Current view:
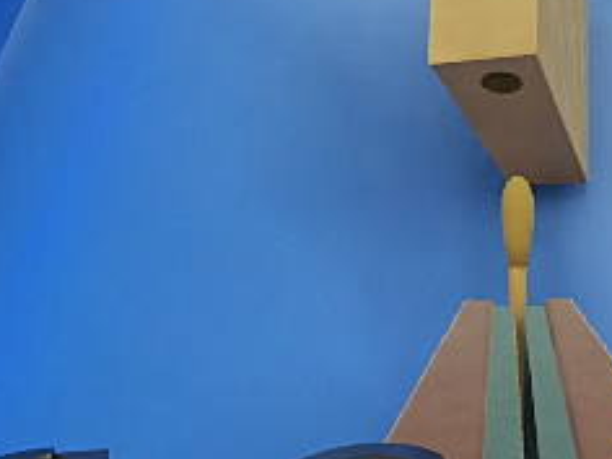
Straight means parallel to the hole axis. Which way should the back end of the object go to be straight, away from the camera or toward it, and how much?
Toward the camera, 11.3 degrees.
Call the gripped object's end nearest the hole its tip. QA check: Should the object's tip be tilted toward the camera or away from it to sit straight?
The tip should be tilted 11.3° away from the camera.
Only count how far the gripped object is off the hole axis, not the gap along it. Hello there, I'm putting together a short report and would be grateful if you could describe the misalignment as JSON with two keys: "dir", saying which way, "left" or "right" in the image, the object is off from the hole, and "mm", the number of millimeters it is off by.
{"dir": "right", "mm": 3}
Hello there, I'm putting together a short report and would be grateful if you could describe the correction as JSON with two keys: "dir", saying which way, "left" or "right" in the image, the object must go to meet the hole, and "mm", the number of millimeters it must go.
{"dir": "left", "mm": 3}
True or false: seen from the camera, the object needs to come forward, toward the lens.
True
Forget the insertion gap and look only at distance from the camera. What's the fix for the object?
Move it toward the camera.
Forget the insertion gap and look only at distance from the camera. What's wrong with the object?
Too far from the camera.
